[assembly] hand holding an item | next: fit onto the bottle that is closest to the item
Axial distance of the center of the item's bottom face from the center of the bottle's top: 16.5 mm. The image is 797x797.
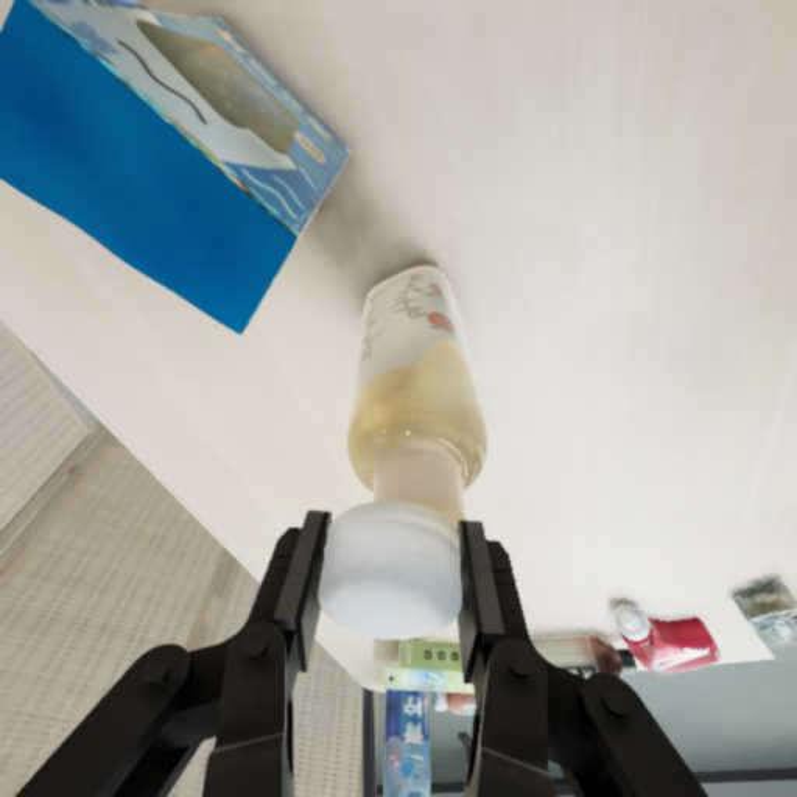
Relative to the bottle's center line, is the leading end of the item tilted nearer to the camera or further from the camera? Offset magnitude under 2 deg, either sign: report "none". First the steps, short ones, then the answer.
If it were straight, the item would be seen about 57° from end-on
It's seen about 57° from end-on
Its rear end leans 57 - 57 = 0°
So: none

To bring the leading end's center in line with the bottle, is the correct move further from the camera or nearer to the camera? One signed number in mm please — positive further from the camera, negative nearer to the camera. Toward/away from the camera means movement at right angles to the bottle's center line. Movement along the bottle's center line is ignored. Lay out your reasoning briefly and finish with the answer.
Leading end at (392, 542), bottle at (418, 528)
Gap along the axis ≈ 16.5 mm
Pushed straight on, it lands at (394, 499)
Its miss has a component of 29.3 px nearer to the camera
Scale that way ≈ 1.76 px/mm
Offset = 29.3 / 1.76 = 16.6 mm
So: 16.6

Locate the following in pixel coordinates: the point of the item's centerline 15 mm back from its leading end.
(390, 589)

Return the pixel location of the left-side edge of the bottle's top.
(370, 528)

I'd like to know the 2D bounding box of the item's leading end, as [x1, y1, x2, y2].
[326, 500, 459, 576]

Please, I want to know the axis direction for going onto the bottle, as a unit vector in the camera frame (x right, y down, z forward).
[0.02, -0.61, 0.79]

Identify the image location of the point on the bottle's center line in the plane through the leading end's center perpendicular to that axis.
(419, 571)

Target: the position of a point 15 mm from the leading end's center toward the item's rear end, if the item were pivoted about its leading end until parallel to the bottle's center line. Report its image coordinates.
(391, 589)
